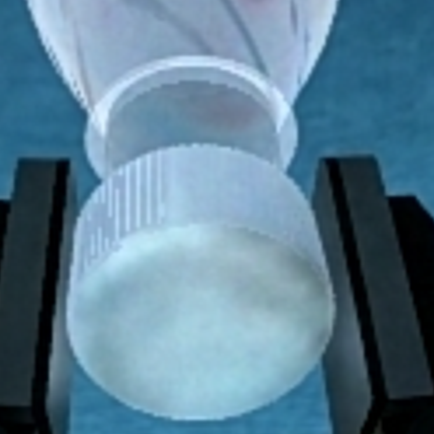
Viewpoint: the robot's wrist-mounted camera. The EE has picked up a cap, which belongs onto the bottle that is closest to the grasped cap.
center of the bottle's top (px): [191, 146]
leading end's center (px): [195, 248]
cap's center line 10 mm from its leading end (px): [199, 293]
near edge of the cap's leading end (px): [190, 142]
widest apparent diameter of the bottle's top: 213 px
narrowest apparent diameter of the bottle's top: 150 px
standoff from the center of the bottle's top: 20.0 mm
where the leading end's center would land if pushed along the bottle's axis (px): [191, 145]
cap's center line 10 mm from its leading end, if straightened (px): [198, 308]
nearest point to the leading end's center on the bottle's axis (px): [196, 249]
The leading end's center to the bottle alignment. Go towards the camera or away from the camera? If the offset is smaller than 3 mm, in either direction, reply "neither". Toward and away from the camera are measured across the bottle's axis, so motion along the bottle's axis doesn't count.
neither
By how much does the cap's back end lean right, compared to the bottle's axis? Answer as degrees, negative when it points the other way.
1
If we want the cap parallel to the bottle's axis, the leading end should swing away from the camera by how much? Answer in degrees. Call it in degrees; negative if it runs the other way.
-16
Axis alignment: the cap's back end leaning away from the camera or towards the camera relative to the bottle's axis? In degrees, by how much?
16° towards
